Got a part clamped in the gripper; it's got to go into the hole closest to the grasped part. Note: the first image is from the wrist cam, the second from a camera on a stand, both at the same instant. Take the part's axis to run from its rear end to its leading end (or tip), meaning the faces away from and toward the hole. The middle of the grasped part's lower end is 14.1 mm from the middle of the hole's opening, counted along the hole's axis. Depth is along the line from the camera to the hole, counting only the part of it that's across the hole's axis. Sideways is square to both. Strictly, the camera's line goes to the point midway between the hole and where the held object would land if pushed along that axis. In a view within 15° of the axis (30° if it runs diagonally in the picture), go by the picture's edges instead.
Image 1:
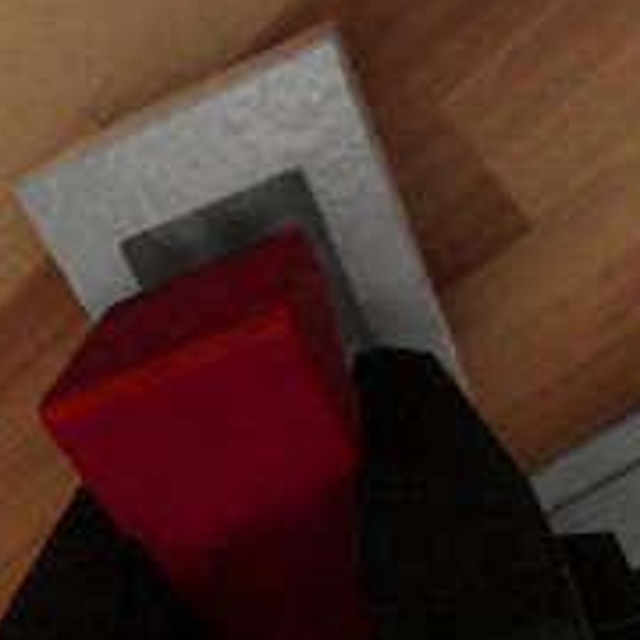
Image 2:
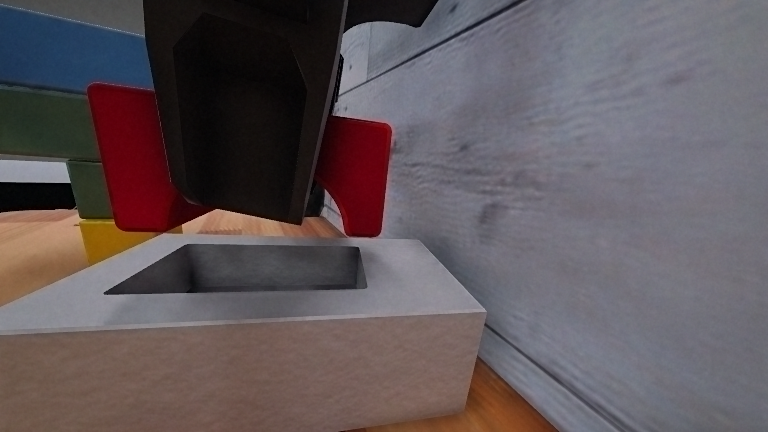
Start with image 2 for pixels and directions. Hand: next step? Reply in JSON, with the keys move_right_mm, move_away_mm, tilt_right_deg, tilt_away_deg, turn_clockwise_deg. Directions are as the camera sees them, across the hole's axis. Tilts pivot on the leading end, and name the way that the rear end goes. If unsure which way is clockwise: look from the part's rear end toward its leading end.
{"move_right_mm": -3.2, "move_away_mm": 0.2, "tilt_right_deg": 0, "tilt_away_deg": 0, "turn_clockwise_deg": 1}
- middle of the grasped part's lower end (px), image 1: (291, 430)
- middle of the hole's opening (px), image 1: (285, 370)
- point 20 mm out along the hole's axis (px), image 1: (276, 437)
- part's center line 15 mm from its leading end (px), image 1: (285, 491)
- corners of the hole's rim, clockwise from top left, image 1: (116, 243), (300, 164), (432, 480), (274, 526)
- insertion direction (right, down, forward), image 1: [0.07, -0.50, 0.86]
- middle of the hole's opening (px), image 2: (267, 263)
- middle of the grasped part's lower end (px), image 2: (277, 220)
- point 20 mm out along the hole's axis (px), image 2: (265, 201)
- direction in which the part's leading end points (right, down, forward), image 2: [-0.10, 0.97, 0.23]
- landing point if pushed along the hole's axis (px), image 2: (278, 262)
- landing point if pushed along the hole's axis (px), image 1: (296, 385)
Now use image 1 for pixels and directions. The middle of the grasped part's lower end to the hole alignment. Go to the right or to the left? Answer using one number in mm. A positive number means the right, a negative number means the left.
-2.1
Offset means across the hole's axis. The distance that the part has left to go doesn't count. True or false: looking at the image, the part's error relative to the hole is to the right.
True
